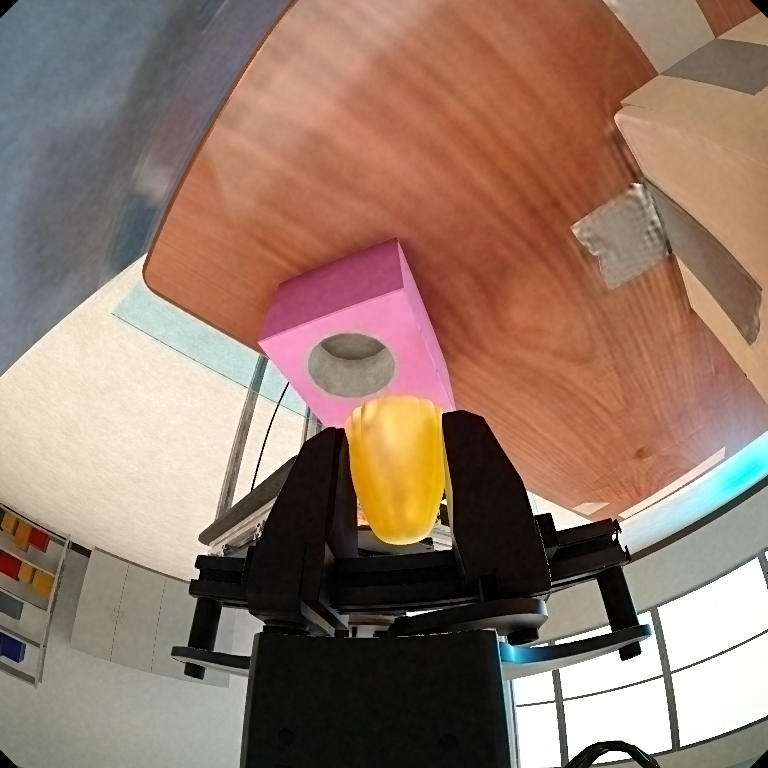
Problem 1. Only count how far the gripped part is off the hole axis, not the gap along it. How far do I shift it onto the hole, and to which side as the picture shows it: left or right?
15 mm to the left
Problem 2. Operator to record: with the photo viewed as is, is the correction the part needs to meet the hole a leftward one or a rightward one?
Leftward
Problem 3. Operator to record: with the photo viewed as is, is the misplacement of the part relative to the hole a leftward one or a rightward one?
Rightward
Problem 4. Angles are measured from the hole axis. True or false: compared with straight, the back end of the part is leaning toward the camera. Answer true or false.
false
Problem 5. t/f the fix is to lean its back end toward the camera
true
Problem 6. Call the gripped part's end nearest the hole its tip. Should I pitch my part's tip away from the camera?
Yes.
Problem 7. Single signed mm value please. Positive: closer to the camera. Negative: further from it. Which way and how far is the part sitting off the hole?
3
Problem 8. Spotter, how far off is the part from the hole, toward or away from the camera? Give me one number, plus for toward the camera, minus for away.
+3 mm
